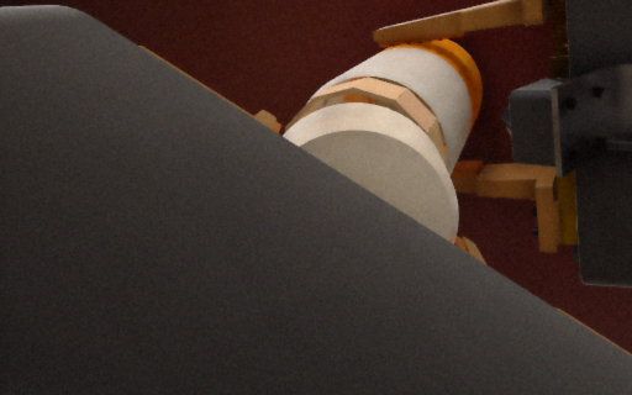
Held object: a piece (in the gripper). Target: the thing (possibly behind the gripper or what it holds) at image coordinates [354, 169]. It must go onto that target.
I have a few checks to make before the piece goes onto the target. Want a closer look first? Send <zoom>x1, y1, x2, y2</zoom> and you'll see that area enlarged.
<zoom>200, 0, 520, 320</zoom>
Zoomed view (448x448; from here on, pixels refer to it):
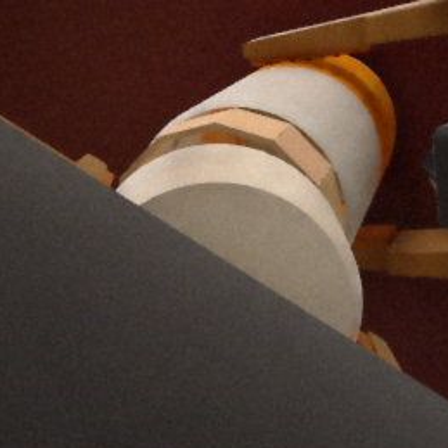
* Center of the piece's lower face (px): (216, 272)
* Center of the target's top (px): (216, 237)
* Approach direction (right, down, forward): [0.31, -0.33, 0.89]
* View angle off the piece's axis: 18.7°
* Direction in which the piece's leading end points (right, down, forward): [0.06, -0.33, 0.94]
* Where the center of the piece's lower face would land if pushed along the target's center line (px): (230, 255)
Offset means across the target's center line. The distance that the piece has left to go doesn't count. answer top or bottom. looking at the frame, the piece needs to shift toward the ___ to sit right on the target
top
